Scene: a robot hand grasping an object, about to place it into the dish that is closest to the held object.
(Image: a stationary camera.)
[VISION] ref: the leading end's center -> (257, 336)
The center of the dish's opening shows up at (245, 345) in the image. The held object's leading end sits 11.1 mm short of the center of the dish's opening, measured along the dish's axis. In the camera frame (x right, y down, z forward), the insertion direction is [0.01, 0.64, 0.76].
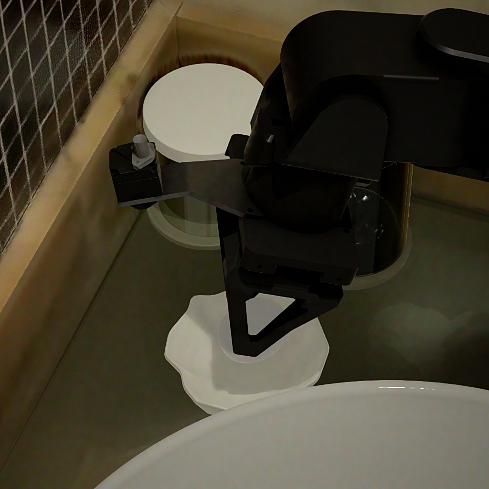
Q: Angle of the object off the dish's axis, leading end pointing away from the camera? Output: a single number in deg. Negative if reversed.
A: -6

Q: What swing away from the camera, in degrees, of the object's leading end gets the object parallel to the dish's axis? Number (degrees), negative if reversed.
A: 6

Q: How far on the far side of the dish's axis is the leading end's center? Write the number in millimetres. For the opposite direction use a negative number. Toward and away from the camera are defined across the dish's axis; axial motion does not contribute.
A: -1.8

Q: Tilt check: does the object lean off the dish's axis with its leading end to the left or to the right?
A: right

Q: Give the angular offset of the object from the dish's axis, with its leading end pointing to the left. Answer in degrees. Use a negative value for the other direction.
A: -21

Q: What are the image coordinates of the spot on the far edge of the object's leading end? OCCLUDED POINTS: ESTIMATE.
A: (258, 310)

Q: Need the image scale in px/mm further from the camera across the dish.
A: 1.3

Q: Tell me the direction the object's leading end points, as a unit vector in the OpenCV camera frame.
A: [0.37, 0.67, 0.65]

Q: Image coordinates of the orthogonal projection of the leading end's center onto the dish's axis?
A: (245, 334)

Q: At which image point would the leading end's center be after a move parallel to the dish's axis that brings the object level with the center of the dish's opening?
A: (258, 347)
